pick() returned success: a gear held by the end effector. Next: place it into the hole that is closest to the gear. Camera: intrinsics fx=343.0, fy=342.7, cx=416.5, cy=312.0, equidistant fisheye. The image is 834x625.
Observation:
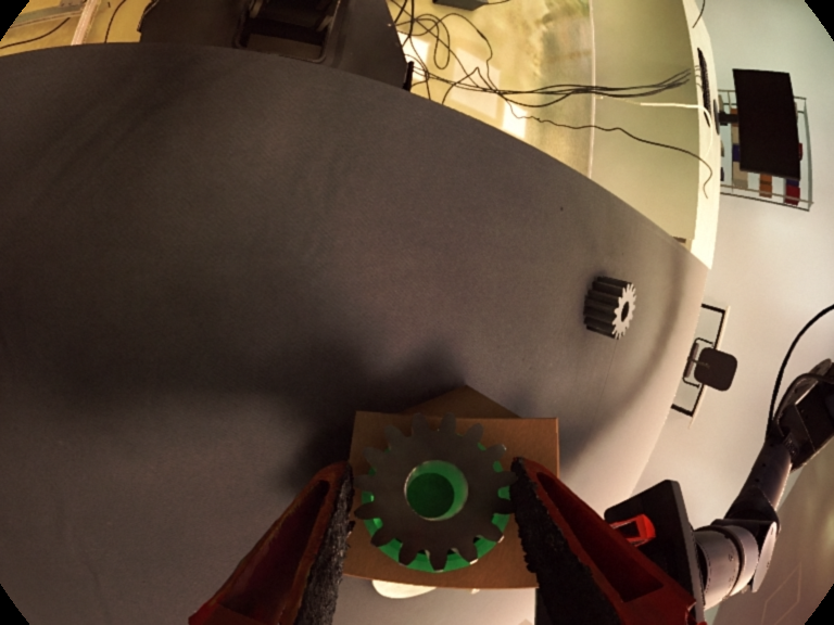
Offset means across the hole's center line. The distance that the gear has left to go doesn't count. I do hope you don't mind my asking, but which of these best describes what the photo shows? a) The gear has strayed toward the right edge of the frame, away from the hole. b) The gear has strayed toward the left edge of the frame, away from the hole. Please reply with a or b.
b
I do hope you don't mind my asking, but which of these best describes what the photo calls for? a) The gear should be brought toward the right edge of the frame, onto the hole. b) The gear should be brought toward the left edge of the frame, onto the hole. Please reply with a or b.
a
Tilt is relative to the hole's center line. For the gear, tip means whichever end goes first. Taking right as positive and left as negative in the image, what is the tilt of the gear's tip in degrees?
-8°
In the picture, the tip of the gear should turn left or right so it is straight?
right
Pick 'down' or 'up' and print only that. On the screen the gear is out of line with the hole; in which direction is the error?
up
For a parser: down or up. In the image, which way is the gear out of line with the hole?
up
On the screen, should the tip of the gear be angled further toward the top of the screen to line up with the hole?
Yes
